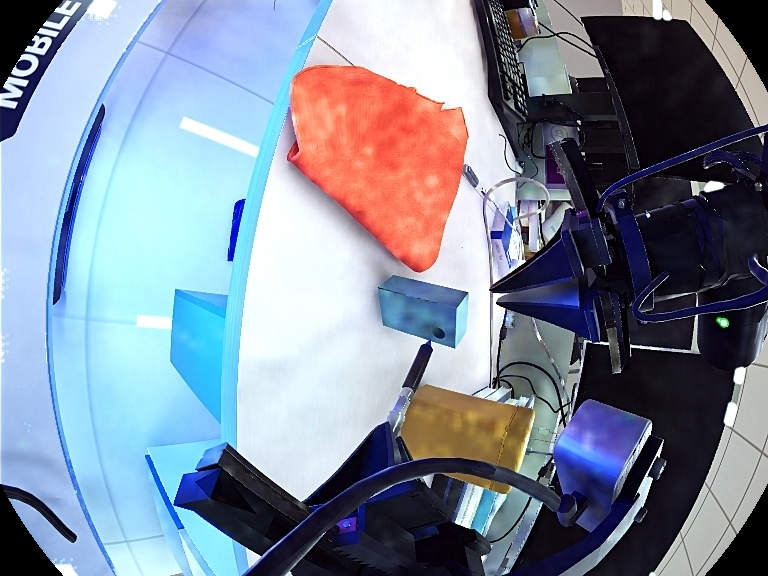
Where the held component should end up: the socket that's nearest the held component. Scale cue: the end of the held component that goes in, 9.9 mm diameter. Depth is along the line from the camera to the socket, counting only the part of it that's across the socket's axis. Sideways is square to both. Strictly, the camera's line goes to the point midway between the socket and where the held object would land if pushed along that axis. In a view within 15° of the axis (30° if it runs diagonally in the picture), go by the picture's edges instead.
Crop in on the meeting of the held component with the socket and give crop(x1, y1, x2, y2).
crop(380, 300, 480, 400)
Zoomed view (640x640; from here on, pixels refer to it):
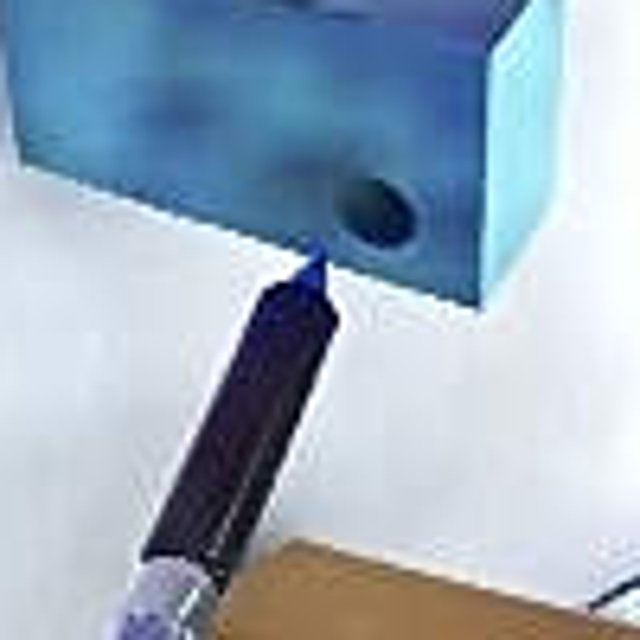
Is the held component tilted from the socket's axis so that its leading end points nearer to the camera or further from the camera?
Further
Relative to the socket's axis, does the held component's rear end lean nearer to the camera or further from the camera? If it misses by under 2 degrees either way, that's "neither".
Nearer
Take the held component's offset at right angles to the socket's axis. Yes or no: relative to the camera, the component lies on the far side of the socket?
Yes
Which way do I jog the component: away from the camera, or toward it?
toward
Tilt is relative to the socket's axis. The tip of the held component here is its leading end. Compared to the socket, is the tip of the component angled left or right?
Left.
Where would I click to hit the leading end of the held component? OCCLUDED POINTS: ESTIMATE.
x=321, y=254
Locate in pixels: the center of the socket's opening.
x=374, y=212
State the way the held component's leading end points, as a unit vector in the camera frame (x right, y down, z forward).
[0.38, -0.50, 0.78]
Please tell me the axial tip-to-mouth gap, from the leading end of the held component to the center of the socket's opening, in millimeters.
6.1 mm
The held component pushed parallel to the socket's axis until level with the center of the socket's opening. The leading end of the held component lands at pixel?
x=345, y=225
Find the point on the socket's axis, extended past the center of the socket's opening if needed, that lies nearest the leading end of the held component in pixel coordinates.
x=351, y=242
